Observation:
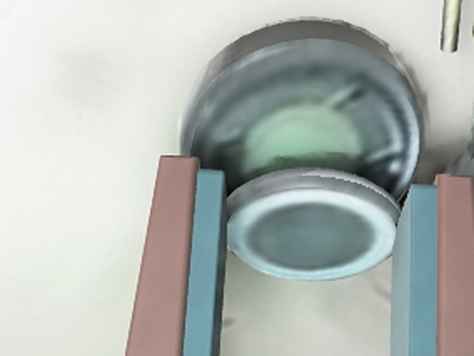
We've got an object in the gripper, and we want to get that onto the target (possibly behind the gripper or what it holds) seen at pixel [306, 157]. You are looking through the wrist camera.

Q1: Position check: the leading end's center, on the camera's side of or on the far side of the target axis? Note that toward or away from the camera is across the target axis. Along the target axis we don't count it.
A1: Far side
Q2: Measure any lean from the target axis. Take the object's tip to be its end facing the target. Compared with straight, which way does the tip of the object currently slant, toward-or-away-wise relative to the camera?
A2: Toward the camera
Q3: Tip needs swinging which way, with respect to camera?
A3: Away from the camera.
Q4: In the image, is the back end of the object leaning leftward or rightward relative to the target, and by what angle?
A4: Leftward, 13°
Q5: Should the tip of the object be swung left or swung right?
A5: It should be swung left.
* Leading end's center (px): [312, 218]
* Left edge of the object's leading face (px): [221, 224]
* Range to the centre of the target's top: 14.2 cm
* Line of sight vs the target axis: 37°
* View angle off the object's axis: 55°
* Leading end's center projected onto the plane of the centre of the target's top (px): [306, 197]
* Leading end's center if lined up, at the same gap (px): [311, 178]
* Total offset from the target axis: 6.6 mm
